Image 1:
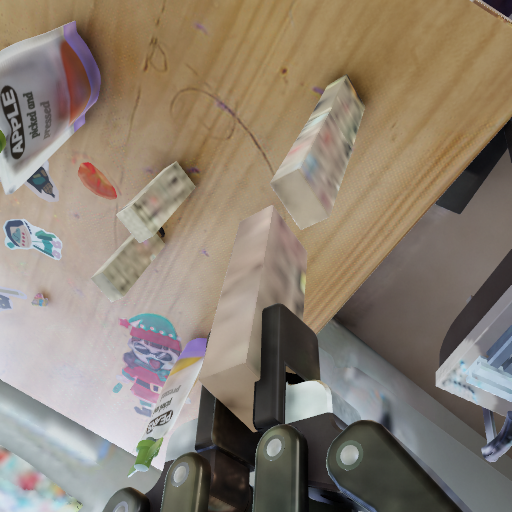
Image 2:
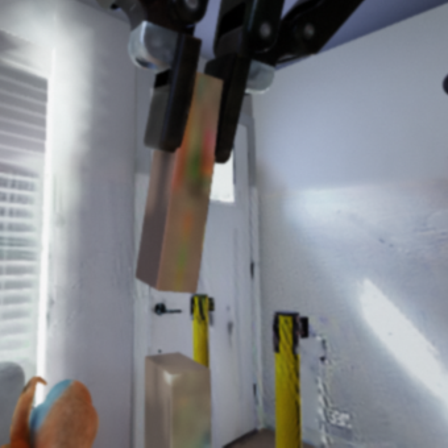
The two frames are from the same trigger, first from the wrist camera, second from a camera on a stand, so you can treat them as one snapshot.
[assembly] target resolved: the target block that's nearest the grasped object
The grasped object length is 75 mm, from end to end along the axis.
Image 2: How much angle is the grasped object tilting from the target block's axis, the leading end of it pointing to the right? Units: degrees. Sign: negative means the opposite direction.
-9
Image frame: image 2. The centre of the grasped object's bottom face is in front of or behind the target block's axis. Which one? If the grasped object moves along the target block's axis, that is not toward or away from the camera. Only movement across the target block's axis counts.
in front
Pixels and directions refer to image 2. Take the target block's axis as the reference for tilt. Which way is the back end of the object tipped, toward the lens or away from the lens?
Toward the lens
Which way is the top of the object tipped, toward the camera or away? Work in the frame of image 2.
toward
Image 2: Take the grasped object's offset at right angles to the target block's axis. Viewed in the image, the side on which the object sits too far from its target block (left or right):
Left
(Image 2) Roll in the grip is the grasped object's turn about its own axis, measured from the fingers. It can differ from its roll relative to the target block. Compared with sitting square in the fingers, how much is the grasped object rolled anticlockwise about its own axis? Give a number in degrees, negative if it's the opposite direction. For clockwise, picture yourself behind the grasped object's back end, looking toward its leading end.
-1
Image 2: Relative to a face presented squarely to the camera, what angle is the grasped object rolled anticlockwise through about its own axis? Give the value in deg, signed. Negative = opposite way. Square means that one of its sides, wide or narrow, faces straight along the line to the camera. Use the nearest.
23
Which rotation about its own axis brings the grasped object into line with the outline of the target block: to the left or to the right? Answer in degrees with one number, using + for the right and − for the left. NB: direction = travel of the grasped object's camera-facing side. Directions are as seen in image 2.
1
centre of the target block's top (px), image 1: (299, 200)
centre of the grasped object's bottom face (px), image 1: (274, 237)
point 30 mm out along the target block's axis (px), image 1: (282, 238)
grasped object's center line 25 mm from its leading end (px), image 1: (267, 278)
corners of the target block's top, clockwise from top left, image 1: (268, 183), (298, 167), (330, 217), (300, 231)
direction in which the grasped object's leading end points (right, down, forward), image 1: [0.12, -0.59, 0.80]
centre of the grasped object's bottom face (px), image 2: (163, 285)
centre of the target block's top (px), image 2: (175, 361)
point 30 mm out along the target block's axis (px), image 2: (175, 277)
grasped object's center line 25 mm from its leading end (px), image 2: (173, 217)
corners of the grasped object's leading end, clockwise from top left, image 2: (134, 277), (169, 281), (197, 294), (156, 290)
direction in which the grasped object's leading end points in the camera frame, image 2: [-0.15, 0.99, -0.05]
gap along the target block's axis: 27 mm
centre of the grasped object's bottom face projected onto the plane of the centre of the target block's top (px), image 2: (163, 362)
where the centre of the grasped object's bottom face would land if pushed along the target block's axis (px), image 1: (290, 203)
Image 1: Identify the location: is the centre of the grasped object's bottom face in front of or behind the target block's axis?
behind
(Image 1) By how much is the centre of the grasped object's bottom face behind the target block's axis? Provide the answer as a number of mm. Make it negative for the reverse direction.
3
